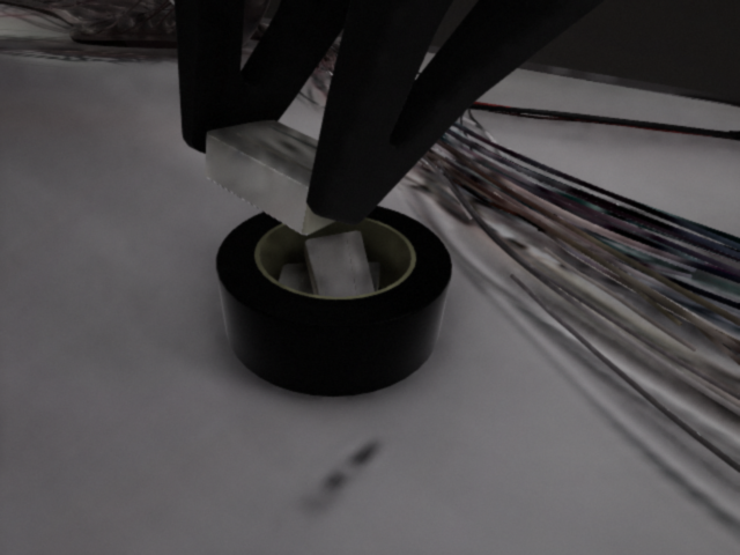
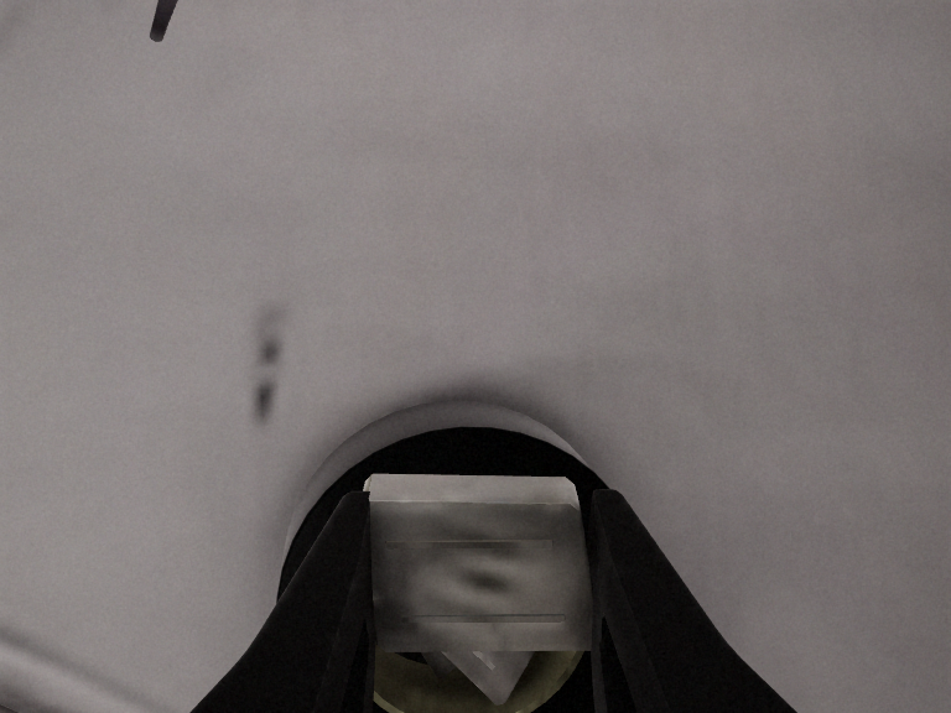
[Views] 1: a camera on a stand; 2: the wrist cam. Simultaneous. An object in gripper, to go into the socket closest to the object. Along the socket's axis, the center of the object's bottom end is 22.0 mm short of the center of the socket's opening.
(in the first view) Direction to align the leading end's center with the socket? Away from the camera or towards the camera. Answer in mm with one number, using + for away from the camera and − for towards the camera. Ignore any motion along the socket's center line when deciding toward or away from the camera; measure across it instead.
14.1
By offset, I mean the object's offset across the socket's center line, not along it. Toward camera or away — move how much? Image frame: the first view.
14.1 mm away from the camera.
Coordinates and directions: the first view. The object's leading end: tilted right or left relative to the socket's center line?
Left
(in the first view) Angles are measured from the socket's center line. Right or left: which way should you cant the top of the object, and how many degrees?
Left, 10.4 degrees
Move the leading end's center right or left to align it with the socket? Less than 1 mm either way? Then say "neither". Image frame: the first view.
Right
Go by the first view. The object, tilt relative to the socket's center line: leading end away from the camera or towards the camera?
Towards
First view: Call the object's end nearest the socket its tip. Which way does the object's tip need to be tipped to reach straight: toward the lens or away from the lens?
Away from the lens, by 1.7°.
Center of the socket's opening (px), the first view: [336, 250]
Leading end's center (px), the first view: [282, 191]
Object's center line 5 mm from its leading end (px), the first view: [286, 166]
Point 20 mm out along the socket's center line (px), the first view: [338, 173]
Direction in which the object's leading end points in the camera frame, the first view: [-0.24, 0.82, 0.52]
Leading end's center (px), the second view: [482, 545]
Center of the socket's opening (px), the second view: [467, 611]
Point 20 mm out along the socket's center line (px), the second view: [485, 671]
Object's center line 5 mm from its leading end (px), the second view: [482, 564]
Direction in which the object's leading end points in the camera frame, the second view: [-0.01, -0.29, 0.96]
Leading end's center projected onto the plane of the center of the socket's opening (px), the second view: [462, 496]
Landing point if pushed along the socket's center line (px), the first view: [287, 284]
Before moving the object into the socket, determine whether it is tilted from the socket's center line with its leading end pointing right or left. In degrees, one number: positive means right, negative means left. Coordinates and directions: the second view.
9.0
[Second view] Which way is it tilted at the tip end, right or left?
right
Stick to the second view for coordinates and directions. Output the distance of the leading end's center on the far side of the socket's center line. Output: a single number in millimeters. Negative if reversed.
-17.4
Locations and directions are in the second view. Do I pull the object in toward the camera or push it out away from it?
Push it out away from the camera, 17.4 mm.
